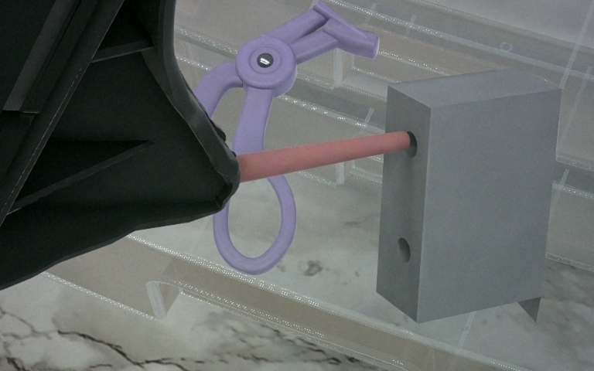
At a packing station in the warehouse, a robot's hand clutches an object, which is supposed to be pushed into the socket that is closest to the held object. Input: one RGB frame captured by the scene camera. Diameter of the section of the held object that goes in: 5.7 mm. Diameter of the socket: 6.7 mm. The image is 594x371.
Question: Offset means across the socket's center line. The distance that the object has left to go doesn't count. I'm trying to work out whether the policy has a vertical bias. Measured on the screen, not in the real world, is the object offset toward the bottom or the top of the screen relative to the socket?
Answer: Top

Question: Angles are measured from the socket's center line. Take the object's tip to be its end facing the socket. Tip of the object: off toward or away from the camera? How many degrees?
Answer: Away, 3°

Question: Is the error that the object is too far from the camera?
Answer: No
